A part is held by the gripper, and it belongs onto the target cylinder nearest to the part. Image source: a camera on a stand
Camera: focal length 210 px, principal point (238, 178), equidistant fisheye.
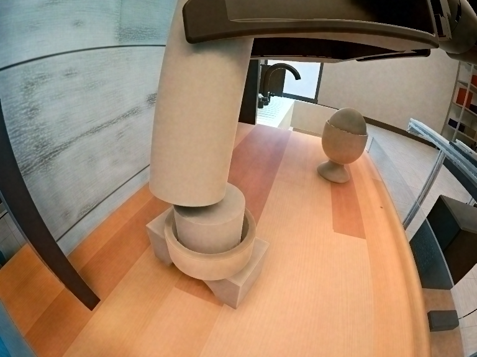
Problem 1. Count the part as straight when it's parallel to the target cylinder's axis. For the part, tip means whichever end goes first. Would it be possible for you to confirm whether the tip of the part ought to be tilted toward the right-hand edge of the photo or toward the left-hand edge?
It ought to be tilted toward the right-hand edge.
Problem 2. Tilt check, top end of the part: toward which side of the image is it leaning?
Right
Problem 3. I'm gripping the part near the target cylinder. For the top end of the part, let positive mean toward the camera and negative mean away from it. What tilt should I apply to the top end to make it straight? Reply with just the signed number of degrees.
12.6
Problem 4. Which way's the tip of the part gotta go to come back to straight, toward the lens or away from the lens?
Away
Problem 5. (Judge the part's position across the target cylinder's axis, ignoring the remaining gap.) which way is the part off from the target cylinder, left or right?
left
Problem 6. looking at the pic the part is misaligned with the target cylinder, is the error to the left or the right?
to the left
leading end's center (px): (187, 189)
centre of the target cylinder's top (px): (209, 198)
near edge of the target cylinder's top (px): (212, 224)
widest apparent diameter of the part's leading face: 76 px
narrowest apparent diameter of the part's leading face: 31 px
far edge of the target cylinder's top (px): (207, 178)
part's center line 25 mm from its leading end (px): (195, 122)
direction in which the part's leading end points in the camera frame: [-0.18, 0.93, 0.32]
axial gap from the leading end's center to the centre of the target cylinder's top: 5.3 mm
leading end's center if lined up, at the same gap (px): (209, 187)
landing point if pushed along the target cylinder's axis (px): (188, 199)
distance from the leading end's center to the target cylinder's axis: 8.4 mm
